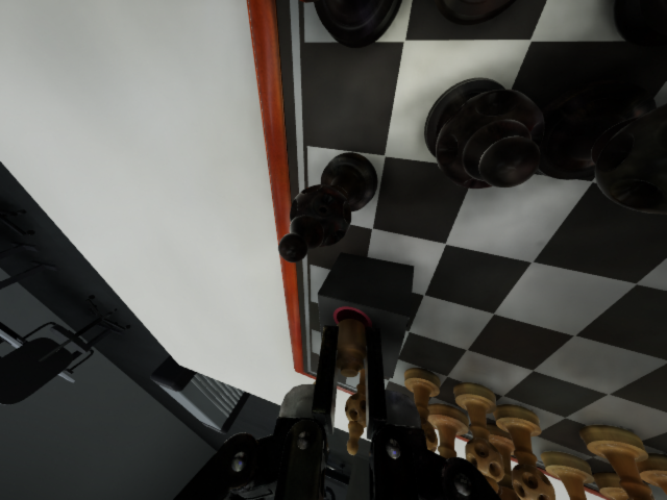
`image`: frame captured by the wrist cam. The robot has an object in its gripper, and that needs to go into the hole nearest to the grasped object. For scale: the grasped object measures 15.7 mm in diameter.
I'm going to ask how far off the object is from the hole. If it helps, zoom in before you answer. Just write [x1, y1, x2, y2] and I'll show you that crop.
[280, 270, 390, 380]
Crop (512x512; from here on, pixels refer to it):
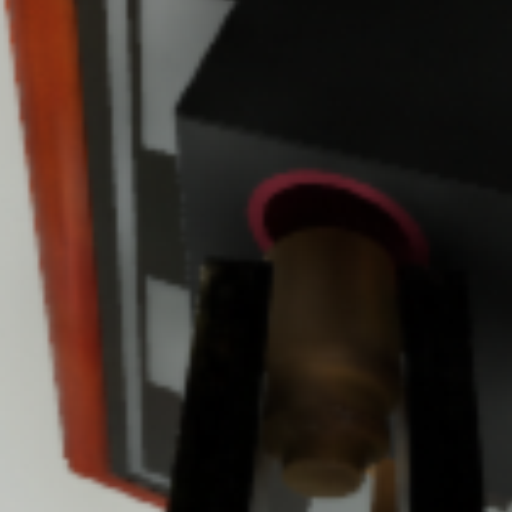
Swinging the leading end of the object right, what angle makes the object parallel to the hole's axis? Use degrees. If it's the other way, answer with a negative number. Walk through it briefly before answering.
Leading end at (329, 264)
20 mm back along its center line: (323, 444)
If it were straight, that would be at (271, 433)
The difference has a component of 53.1 px right
At about 10.76 px/mm, that's 53.1 / 10.76 = 4.9 mm
Its rear end leans asin(4.9 / 20) = 14° that way, so its leading end points left
Answer: 14
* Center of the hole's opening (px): (336, 237)
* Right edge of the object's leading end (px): (393, 276)
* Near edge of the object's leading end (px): (342, 224)
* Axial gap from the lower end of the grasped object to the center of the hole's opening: 2.0 mm
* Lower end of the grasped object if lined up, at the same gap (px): (331, 252)
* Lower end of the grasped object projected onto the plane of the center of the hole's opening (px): (334, 250)
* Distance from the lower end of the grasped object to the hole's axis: 2.3 mm
